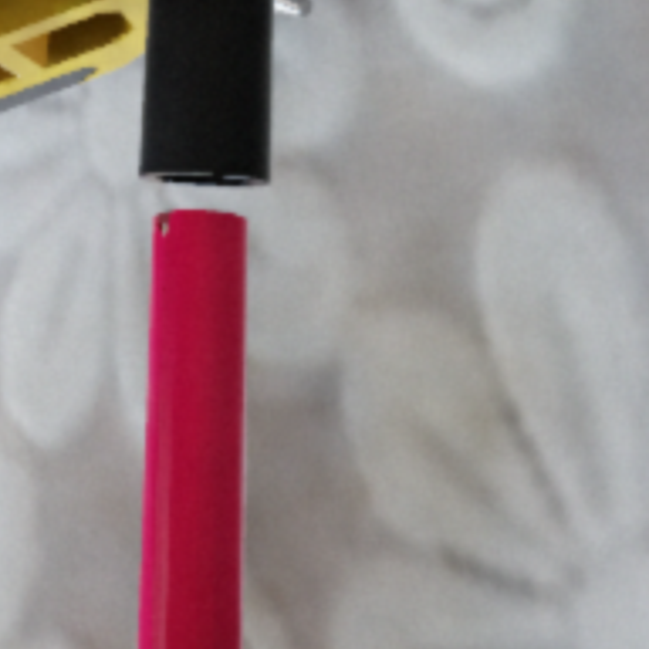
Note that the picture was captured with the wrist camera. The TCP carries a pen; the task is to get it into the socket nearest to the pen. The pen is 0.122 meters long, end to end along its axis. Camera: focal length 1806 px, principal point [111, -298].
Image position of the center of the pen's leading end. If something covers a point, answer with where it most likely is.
[200, 219]
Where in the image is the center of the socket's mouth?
[204, 180]
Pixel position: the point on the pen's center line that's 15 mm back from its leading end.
[196, 421]
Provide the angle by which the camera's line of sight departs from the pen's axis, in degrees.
79
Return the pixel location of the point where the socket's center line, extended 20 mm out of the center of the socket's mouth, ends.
[195, 450]
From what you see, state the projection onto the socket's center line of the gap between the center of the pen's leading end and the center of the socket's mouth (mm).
3.1
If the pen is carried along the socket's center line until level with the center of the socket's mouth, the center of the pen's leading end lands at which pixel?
[202, 180]
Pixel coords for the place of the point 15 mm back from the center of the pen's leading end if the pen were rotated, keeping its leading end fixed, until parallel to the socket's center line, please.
[193, 422]
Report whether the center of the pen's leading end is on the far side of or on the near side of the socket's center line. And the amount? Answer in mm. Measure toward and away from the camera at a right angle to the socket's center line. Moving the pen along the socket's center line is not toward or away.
Hard to tell from this view: somewhere between 3.0 mm to the near side and 9.0 mm to the far side. A closer look or another angle would help.
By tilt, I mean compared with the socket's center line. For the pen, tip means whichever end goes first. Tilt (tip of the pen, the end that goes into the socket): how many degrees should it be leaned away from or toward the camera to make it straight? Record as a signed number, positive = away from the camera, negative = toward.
-7°
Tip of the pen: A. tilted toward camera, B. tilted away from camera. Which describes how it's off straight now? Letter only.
B
